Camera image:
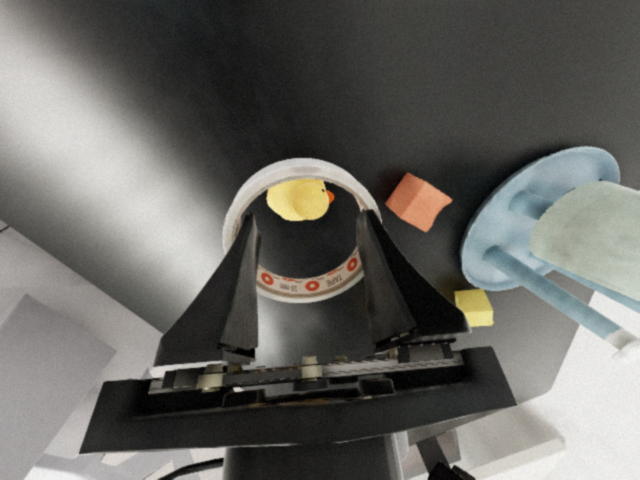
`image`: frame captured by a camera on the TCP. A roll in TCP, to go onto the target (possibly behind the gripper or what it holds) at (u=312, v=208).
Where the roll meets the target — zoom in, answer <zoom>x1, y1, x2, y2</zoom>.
<zoom>160, 120, 410, 370</zoom>
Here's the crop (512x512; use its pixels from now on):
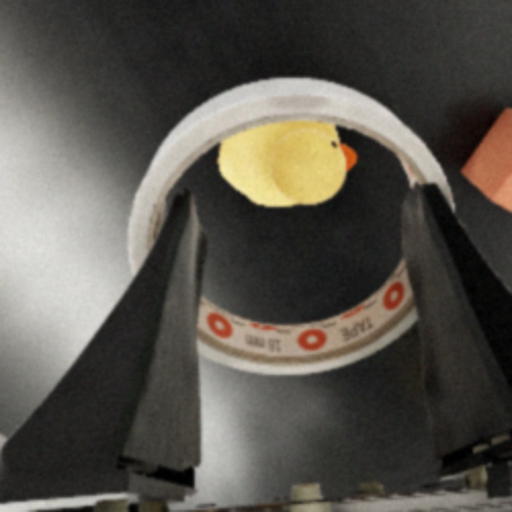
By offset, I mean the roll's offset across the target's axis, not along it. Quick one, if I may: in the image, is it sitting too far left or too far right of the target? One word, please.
left
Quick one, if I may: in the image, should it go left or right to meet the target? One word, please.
right
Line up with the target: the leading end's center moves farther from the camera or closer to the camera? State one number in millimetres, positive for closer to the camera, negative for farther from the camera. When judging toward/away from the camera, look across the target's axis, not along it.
3
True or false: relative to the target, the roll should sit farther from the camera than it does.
False
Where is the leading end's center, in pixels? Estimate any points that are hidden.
[295, 228]
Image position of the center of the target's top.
[313, 180]
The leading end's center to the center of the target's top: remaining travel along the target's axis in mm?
25 mm
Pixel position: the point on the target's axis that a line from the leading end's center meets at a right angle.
[324, 211]
